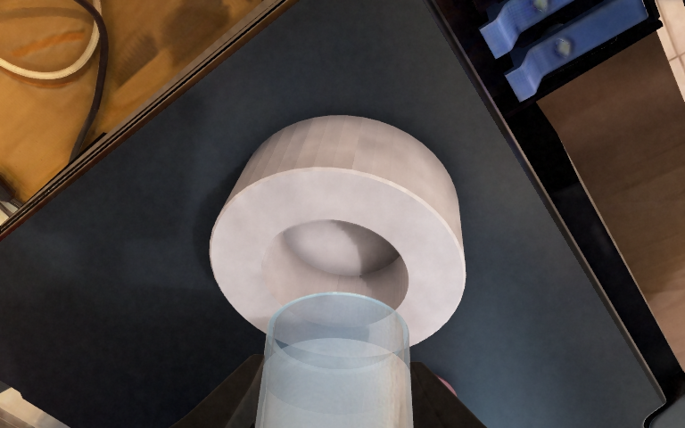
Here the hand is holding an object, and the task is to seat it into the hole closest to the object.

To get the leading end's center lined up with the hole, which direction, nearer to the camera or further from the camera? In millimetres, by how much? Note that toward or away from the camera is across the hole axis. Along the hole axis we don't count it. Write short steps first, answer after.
Leading end at (337, 335), hole at (334, 278)
Gap along the axis ≈ 12.2 mm
Pushed straight in, it lands at (343, 299)
Its miss has a component of 19.1 px further from the camera
Scale that way ≈ 2.63 px/mm
Offset = 19.1 / 2.63 = 7.3 mm
Answer: nearer, 7.3 mm

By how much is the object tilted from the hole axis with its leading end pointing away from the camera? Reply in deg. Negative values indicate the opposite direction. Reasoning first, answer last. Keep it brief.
Leading end at (337, 335)
20 mm back along its center line: (335, 413)
If it were straight, that would be at (325, 408)
The difference has a component of 4.0 px further from the camera
At about 2.5 px/mm, that's 4.0 / 2.5 = 1.6 mm
Its tail end leans asin(1.6 / 20) = 5° that way, so its leading end points nearer to the camera
Answer: -5

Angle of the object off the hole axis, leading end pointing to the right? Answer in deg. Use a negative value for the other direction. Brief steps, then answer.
Leading end at (337, 335)
20 mm back along its center line: (335, 413)
If it were straight, that would be at (325, 408)
The difference has a component of 10.3 px to the right
At about 4.59 px/mm, that's 10.3 / 4.59 = 2.2 mm
Its tail end leans asin(2.2 / 20) = 6° that way, so its leading end points to the left
Answer: -6

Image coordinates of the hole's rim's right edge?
(407, 291)

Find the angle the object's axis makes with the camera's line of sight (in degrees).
57 degrees

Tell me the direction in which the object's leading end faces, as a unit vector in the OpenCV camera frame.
[0.02, -0.67, 0.74]

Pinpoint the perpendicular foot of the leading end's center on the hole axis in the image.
(326, 313)
